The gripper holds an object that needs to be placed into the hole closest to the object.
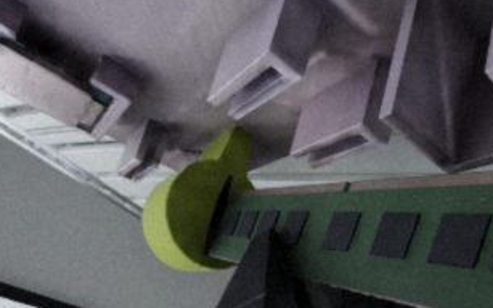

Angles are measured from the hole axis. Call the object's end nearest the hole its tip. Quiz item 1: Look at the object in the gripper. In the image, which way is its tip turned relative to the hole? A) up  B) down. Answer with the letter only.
A

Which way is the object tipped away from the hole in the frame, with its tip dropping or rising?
rising

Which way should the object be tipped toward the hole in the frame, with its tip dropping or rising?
dropping

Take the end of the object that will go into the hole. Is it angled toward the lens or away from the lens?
Away from the lens

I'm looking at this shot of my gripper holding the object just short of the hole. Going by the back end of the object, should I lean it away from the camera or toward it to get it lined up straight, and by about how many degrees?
Away from the camera, 6°

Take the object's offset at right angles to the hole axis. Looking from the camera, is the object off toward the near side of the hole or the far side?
Near side

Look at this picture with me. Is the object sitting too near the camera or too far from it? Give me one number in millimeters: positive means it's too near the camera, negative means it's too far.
+2.1 mm

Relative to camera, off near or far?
Near

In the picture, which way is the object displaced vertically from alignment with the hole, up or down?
Down
